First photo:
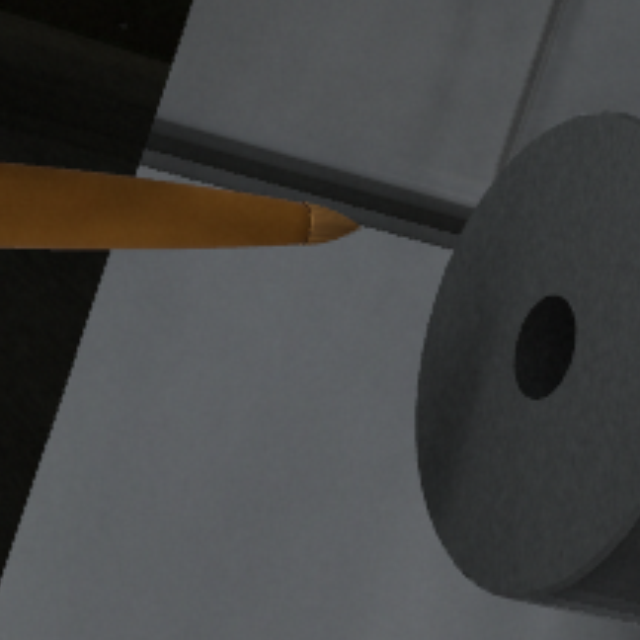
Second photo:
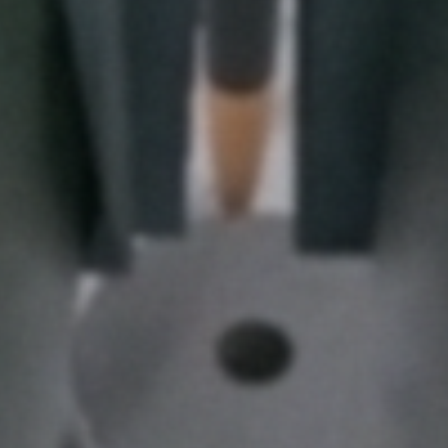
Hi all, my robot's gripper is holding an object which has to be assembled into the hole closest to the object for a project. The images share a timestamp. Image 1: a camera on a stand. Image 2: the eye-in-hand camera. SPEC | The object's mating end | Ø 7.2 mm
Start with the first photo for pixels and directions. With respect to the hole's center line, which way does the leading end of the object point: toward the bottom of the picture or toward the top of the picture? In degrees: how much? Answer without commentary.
11° up
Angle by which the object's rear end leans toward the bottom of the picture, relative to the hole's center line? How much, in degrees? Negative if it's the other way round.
11
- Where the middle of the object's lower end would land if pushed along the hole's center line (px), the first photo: [530, 277]
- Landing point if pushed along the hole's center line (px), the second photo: [234, 302]
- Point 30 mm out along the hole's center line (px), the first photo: [265, 269]
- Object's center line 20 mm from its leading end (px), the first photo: [169, 215]
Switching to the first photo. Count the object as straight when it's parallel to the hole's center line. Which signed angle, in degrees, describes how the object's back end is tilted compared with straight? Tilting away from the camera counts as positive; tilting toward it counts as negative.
-6°
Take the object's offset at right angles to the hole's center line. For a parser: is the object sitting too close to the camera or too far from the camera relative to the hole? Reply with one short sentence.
It is too far from the camera.
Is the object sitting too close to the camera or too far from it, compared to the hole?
Too far
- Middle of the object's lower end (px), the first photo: [360, 227]
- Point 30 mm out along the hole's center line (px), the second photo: [258, 227]
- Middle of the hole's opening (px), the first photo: [544, 347]
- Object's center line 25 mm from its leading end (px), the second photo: [238, 137]
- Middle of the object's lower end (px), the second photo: [235, 223]
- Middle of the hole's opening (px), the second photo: [254, 352]
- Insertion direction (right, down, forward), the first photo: [0.88, 0.28, 0.38]
